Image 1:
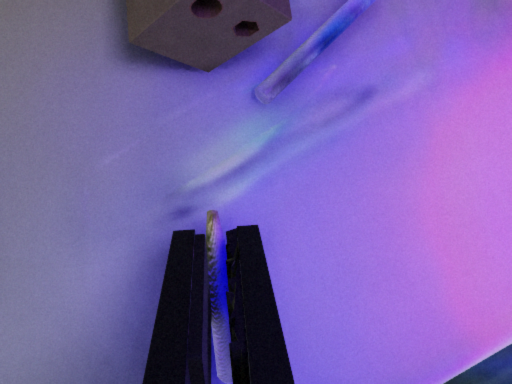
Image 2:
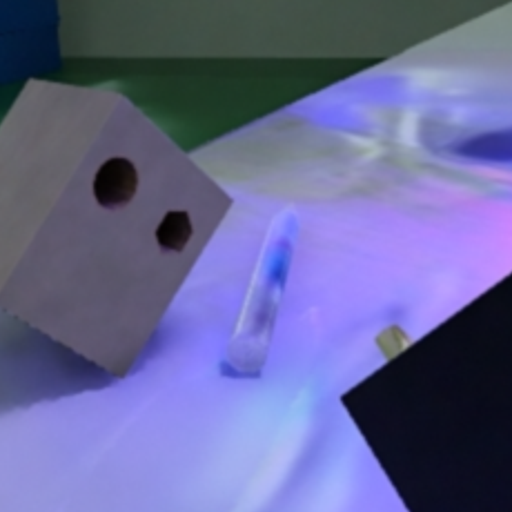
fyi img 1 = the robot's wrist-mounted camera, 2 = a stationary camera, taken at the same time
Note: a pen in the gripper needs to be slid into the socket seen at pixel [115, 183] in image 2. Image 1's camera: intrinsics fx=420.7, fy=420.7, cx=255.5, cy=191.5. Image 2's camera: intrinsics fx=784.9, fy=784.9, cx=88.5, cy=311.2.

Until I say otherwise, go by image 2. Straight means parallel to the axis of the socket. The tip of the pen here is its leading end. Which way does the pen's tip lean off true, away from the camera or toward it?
Toward
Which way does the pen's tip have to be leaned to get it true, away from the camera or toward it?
Away
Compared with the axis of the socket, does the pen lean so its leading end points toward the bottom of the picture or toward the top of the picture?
Up
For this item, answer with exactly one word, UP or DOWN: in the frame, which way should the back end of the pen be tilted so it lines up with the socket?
UP
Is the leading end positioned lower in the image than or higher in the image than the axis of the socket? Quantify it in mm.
6.7 mm lower
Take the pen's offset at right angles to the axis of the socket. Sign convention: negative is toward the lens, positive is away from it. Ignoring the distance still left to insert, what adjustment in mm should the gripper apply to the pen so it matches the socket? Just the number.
2.0
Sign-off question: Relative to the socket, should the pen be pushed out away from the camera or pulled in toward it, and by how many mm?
Out away from the camera, 2.0 mm
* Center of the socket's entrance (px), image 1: (206, 8)
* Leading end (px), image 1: (212, 210)
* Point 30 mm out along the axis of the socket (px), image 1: (216, 94)
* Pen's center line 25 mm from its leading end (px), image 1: (219, 282)
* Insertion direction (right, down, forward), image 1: [-0.12, -0.97, 0.21]
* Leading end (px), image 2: (382, 329)
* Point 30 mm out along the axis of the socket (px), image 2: (223, 218)
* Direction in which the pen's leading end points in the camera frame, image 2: [-0.48, -0.76, 0.44]
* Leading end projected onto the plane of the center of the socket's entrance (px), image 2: (95, 215)
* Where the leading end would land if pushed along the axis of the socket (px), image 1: (192, 18)
